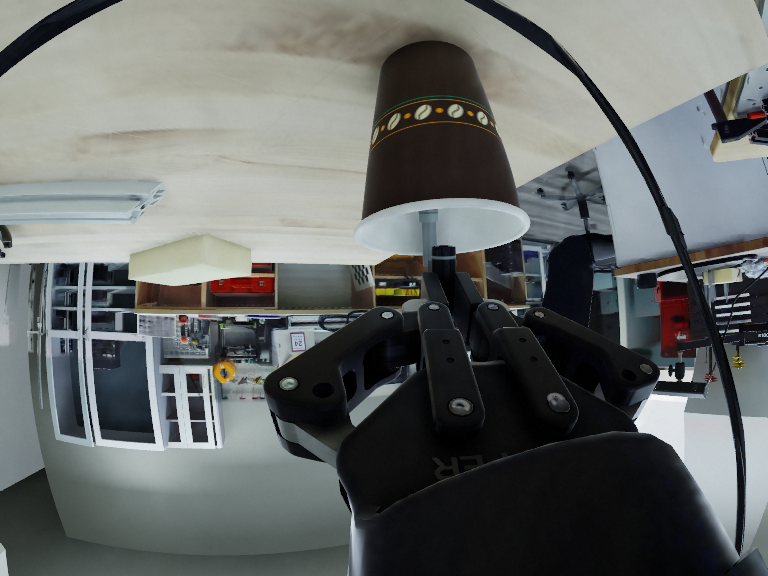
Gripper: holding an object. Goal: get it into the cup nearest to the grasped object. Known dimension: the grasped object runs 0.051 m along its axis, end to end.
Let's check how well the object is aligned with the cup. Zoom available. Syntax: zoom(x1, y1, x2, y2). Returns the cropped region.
zoom(280, 120, 590, 430)
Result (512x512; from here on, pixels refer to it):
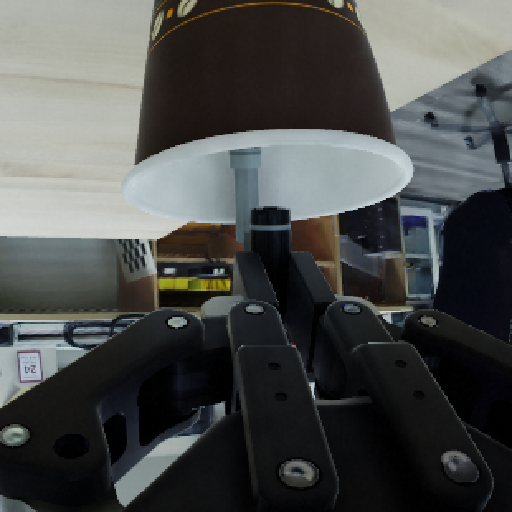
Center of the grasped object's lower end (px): x=269, y=208
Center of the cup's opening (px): x=268, y=192
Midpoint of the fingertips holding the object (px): x=271, y=280
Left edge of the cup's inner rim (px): x=134, y=203
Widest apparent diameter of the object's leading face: 41 px
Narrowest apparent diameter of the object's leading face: 3 px
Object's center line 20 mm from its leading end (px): x=270, y=271
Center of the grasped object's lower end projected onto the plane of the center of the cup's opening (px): x=268, y=196

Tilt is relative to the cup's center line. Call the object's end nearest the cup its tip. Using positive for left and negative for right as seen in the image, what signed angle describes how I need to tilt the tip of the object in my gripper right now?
3°

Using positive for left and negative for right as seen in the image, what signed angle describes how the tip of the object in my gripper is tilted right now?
-3°

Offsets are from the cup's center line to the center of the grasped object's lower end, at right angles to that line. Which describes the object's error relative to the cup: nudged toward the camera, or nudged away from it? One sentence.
It's nudged away from the camera.

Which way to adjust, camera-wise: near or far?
Near.

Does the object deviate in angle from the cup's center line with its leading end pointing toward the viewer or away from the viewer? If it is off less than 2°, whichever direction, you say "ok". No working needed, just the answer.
Toward

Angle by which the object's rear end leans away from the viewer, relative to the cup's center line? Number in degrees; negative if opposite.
18
